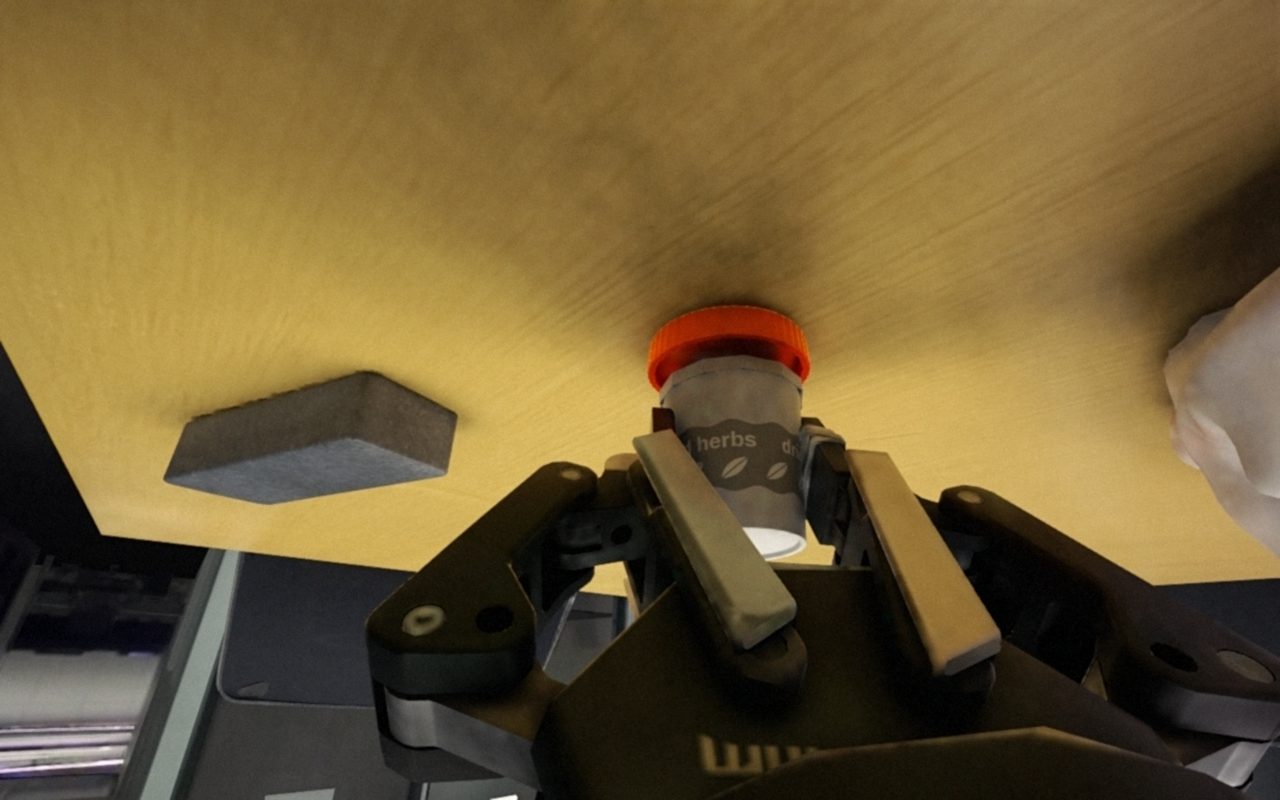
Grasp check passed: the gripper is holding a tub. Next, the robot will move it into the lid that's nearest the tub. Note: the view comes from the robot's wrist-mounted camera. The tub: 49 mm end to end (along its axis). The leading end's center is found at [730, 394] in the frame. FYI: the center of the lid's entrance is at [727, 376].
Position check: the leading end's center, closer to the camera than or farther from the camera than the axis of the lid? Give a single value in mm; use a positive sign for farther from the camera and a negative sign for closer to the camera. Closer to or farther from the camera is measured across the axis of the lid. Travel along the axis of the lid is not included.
+3
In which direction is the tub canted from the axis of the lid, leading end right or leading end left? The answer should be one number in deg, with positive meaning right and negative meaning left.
-1
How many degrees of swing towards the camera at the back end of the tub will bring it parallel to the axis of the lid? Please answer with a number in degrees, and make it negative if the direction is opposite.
-4
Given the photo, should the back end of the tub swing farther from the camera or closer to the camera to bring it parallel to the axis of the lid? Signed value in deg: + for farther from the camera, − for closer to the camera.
+4
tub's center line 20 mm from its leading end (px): [733, 450]
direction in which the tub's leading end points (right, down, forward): [0.02, -0.87, 0.49]
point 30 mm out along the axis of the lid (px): [730, 464]
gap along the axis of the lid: 5 mm
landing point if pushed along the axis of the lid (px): [729, 380]
